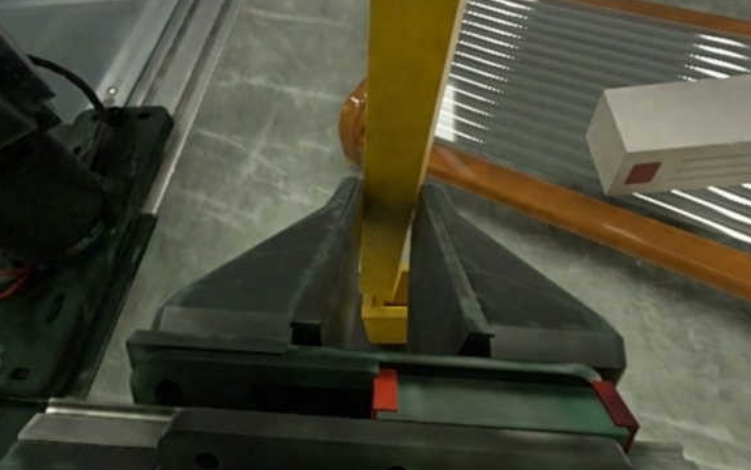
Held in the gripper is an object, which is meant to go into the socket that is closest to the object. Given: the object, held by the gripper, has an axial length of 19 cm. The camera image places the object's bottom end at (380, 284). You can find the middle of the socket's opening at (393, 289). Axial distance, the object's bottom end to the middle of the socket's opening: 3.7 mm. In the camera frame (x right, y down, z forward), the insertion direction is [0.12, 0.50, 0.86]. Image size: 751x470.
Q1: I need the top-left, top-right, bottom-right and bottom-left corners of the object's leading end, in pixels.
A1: (370, 266), (399, 275), (390, 303), (360, 293)
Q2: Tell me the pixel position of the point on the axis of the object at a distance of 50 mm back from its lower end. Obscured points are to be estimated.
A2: (388, 226)
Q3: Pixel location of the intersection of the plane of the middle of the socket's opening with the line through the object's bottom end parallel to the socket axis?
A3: (381, 288)
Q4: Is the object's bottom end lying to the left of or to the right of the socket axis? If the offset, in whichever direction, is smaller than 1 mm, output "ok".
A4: Left
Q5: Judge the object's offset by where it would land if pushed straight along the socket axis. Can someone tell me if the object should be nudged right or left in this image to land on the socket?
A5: It should be nudged right.
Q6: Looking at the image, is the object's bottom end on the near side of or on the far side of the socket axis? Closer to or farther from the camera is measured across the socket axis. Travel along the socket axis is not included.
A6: Far side
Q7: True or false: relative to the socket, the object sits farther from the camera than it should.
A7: True
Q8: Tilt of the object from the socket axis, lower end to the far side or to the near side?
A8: Far side
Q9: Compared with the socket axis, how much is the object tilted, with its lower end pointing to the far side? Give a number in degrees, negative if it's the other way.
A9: 8
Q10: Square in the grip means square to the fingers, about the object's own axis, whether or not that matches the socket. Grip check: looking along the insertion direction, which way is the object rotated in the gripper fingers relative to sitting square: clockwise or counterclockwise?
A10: Clockwise
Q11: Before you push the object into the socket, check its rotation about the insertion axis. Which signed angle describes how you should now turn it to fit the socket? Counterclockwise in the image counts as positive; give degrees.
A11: +15°
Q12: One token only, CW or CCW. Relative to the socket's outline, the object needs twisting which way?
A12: CCW
